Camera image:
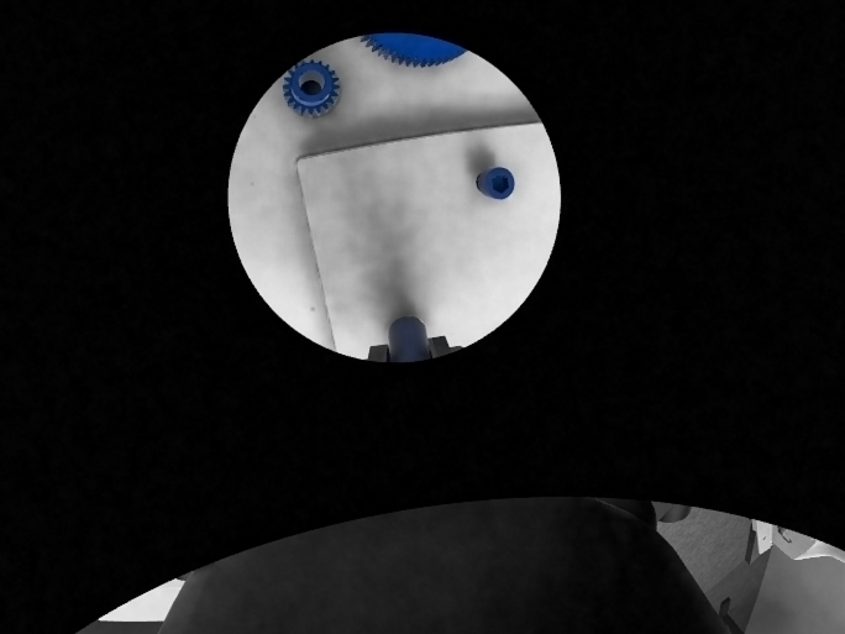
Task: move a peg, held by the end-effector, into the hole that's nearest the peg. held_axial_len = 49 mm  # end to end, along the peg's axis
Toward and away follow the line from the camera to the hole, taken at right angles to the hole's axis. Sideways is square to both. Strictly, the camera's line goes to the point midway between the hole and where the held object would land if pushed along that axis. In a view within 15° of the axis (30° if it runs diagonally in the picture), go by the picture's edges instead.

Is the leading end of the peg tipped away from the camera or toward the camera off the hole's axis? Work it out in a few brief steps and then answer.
Leading end at x=407, y=332
20 mm back along its center line: x=410, y=359
If it were straight, that would be at x=418, y=351
The difference has a component of 3.0 px away from the camera
At about 2.3 px/mm, that's 3.0 / 2.3 = 1.3 mm
Its tail end leans asin(1.3 / 20) = 4° that way, so its leading end points toward the camera
So: Toward
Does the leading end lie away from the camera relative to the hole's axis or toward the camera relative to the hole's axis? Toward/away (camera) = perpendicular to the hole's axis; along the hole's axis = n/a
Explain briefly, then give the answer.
Leading end at x=407, y=332, hole at x=407, y=334
Gap along the axis ≈ 2.7 mm
Pushed straight in, it lands at x=405, y=330
Its miss has a component of 4.5 px toward the camera
Scale that way ≈ 2.11 px/mm
Offset = 4.5 / 2.11 = 2.1 mm
So: Toward
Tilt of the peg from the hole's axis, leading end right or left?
Right
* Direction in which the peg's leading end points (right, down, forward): [0.01, -0.45, 0.89]
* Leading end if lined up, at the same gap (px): x=408, y=337
